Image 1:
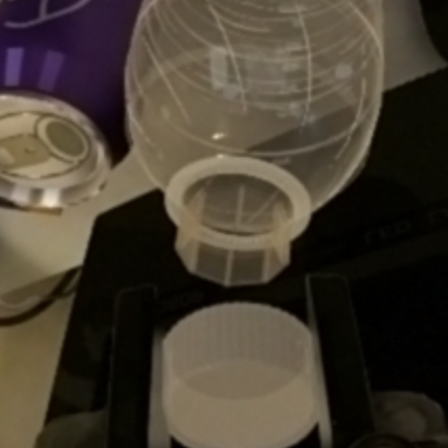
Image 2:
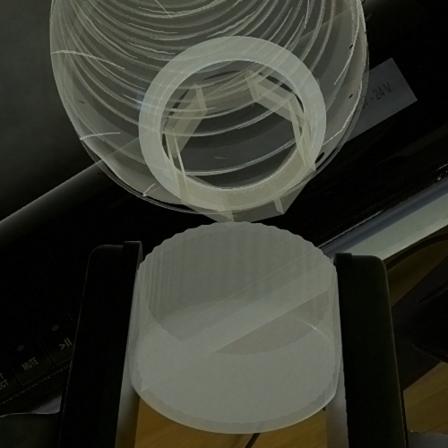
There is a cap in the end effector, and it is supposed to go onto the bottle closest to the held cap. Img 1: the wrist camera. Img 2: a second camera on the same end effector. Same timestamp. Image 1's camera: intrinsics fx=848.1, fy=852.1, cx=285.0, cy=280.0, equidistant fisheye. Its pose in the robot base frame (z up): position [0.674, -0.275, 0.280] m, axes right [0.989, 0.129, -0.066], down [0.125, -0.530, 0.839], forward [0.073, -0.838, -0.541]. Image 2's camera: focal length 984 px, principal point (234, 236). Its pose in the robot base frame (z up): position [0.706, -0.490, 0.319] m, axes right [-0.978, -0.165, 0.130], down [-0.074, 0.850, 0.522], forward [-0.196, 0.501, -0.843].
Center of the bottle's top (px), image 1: (232, 256)
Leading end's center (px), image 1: (238, 356)
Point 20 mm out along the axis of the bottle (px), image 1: (222, 340)
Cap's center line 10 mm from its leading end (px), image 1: (240, 399)
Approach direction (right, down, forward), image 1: [0.07, -0.84, 0.54]
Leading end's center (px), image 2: (237, 296)
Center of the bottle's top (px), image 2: (242, 162)
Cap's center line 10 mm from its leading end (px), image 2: (236, 353)
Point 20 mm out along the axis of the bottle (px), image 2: (262, 227)
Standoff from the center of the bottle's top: 27 mm
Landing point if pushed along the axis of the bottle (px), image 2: (215, 200)
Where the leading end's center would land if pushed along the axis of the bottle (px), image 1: (251, 238)
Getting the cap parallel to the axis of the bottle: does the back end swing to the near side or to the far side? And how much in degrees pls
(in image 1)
14 deg to the far side
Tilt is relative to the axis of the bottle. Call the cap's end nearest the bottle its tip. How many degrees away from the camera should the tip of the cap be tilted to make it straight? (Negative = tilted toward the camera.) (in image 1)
-14°
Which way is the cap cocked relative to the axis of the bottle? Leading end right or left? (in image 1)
Left
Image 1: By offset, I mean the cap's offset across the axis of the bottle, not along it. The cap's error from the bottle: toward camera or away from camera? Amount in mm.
Toward camera, 7 mm.
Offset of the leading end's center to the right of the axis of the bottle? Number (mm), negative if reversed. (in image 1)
3
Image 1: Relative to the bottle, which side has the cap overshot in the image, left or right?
Right
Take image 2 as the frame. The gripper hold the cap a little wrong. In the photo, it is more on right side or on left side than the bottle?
Left side
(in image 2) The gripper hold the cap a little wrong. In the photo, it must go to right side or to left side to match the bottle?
Right side
